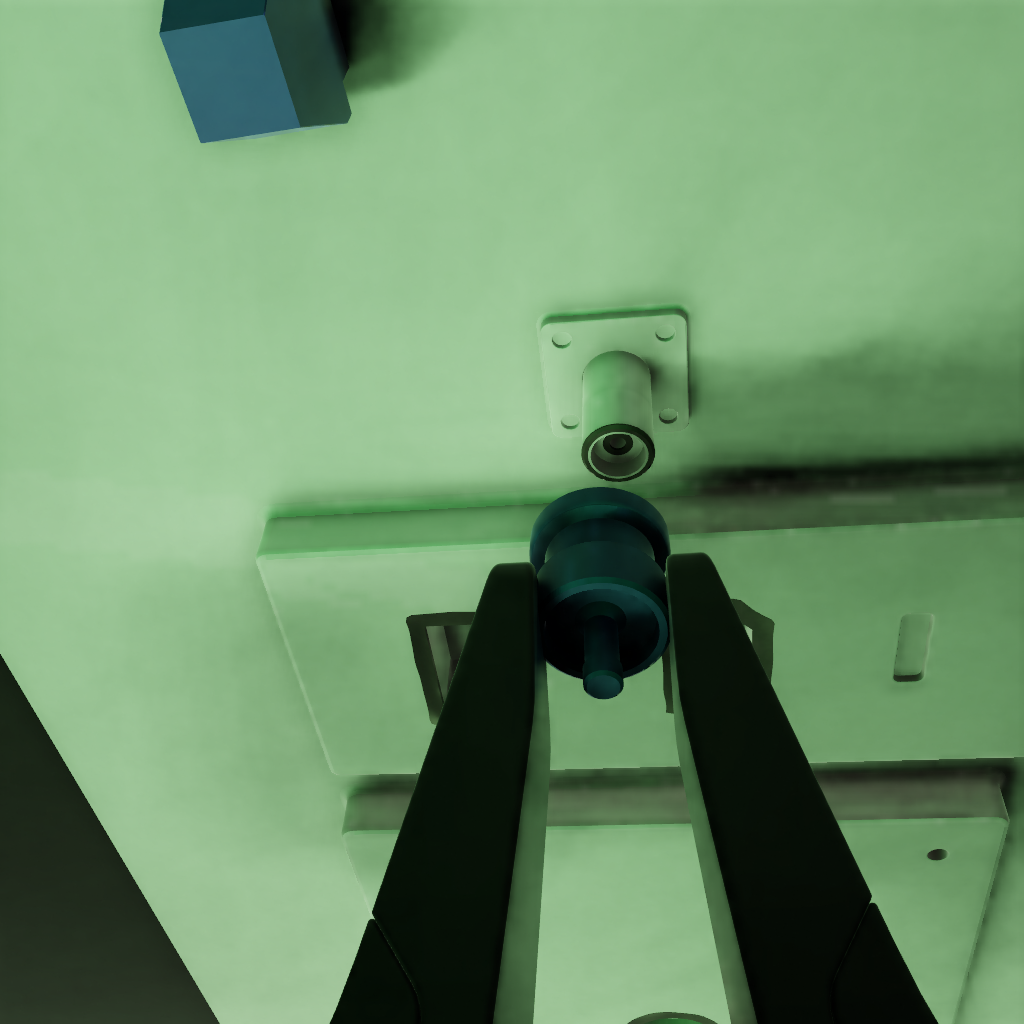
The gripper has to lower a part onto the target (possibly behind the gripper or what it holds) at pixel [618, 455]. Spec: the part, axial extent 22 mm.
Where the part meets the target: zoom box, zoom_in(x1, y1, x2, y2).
zoom_in(380, 310, 890, 820)
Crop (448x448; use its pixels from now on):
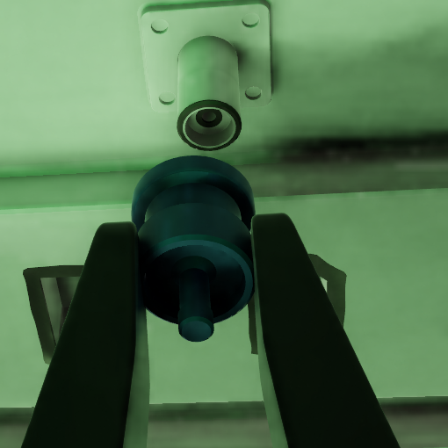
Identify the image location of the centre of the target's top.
(209, 128)
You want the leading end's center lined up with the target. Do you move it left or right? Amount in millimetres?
2.2 mm right
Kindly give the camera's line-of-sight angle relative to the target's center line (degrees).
39.0
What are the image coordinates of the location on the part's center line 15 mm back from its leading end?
(194, 284)
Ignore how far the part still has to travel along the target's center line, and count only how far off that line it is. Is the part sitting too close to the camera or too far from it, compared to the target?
Too far
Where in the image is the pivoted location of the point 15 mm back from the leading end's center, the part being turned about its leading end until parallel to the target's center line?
(193, 294)
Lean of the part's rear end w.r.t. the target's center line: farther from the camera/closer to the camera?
closer
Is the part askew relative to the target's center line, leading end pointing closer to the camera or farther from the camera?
farther
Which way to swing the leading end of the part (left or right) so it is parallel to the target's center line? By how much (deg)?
0.7° right
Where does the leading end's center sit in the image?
(192, 201)
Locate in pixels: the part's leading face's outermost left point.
(132, 203)
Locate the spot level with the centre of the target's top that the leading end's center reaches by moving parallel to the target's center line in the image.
(192, 133)
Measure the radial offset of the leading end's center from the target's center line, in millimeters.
2.3
